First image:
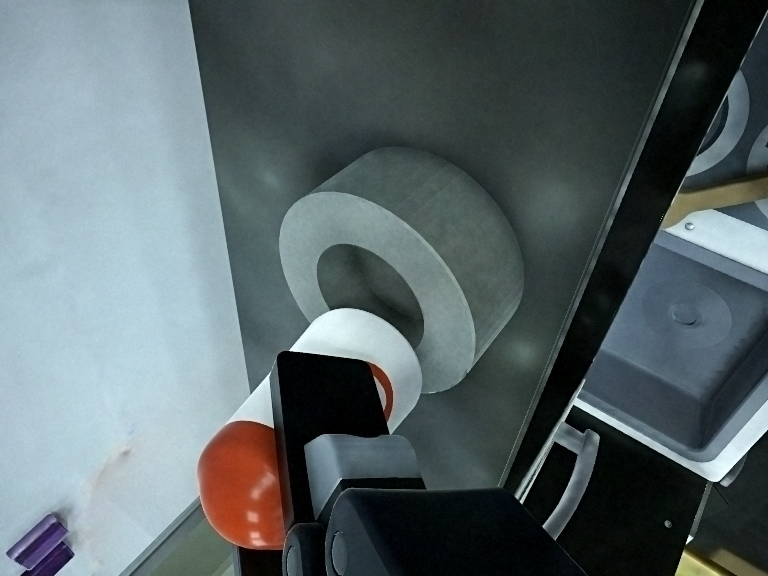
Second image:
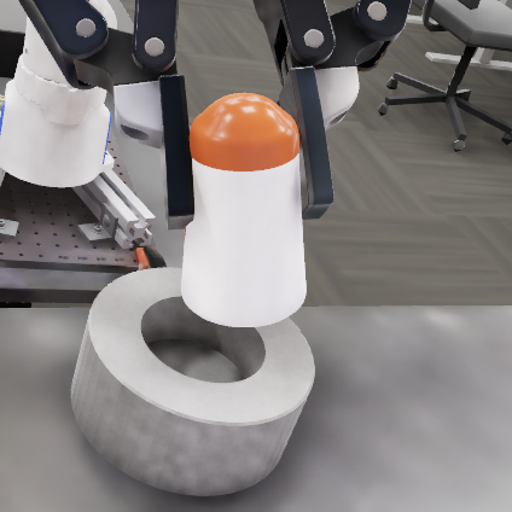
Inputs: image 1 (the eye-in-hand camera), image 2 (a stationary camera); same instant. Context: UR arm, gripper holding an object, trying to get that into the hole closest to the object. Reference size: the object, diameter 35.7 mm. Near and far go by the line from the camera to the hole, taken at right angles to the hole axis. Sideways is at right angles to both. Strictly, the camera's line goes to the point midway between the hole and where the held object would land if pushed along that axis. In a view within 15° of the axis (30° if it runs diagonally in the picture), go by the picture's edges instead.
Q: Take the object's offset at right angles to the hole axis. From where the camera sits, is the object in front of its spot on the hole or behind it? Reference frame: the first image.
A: behind
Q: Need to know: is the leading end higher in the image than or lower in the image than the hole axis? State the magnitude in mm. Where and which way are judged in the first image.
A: lower, 11 mm
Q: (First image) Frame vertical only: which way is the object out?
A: Toward the bottom
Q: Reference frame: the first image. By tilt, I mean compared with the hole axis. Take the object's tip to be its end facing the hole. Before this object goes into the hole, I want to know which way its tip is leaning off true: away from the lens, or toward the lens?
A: Away from the lens
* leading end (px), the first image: (363, 363)
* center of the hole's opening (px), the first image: (368, 301)
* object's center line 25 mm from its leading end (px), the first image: (317, 418)
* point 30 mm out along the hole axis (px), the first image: (295, 370)
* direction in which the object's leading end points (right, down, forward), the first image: [0.42, -0.43, 0.80]
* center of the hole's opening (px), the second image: (203, 337)
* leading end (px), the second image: (243, 294)
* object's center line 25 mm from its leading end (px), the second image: (243, 218)
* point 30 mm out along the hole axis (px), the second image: (232, 252)
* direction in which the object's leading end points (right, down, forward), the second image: [0.04, 0.88, 0.47]
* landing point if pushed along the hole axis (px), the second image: (233, 321)
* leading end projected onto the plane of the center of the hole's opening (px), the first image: (385, 341)
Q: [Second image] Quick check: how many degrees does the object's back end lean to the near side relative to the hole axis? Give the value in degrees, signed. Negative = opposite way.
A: 0
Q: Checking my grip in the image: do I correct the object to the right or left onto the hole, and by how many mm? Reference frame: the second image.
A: Left, 7 mm
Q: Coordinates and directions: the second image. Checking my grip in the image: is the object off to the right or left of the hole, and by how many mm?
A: Right, 7 mm
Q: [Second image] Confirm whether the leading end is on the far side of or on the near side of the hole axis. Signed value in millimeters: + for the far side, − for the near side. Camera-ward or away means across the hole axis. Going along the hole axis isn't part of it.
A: 12
